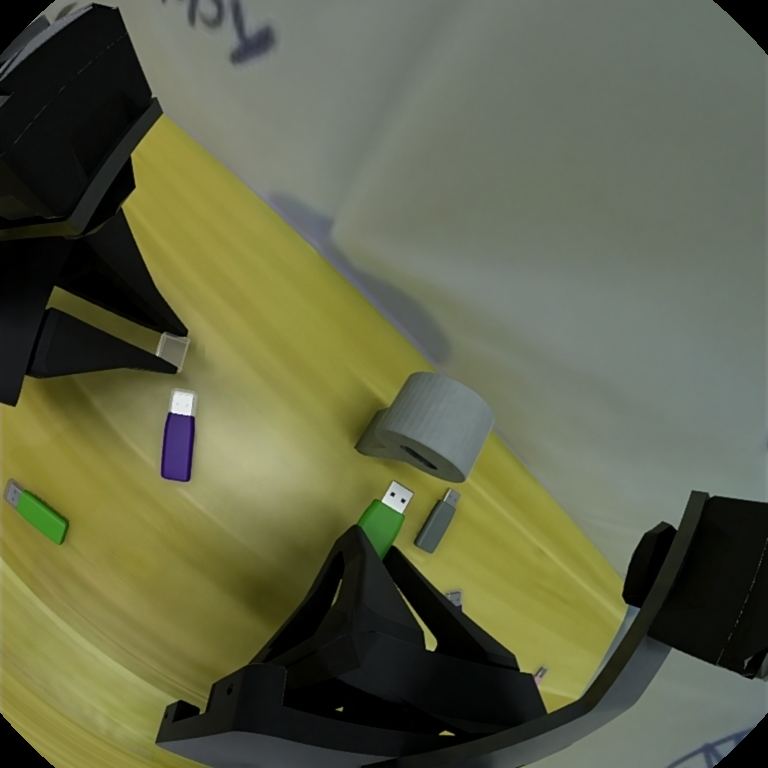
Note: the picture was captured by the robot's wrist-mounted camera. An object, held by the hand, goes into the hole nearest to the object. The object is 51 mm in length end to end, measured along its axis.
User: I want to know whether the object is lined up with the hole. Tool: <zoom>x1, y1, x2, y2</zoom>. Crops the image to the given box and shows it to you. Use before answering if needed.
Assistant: <zoom>350, 430, 480, 560</zoom>
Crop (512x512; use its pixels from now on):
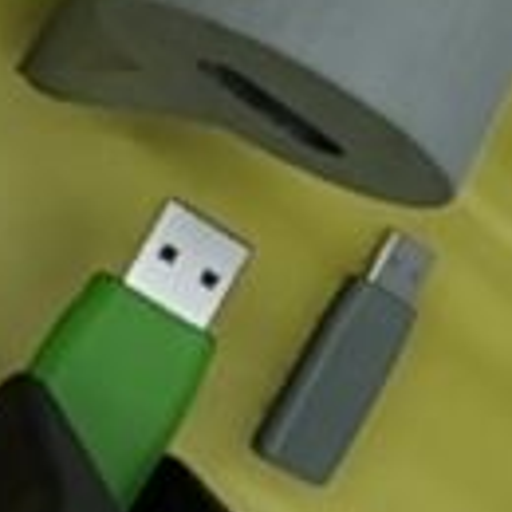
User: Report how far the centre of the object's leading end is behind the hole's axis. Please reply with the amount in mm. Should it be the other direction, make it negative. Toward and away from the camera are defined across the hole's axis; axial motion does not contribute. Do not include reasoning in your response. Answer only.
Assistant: 4.7
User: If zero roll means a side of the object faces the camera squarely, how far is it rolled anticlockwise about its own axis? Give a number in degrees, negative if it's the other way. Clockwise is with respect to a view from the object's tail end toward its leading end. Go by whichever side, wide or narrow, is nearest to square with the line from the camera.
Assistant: -18.1
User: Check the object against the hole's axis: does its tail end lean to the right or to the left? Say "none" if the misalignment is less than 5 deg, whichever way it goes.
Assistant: none
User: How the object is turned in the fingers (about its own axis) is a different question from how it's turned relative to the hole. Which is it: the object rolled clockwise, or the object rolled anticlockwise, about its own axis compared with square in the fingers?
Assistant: anticlockwise
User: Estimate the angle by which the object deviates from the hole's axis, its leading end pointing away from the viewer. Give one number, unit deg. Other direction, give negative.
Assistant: 1.0
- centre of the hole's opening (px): [272, 109]
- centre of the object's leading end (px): [208, 221]
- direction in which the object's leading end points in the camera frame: [0.51, -0.78, 0.37]
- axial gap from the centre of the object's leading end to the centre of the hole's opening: 14.3 mm
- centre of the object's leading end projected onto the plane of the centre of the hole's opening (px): [268, 118]
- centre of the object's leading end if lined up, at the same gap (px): [210, 216]
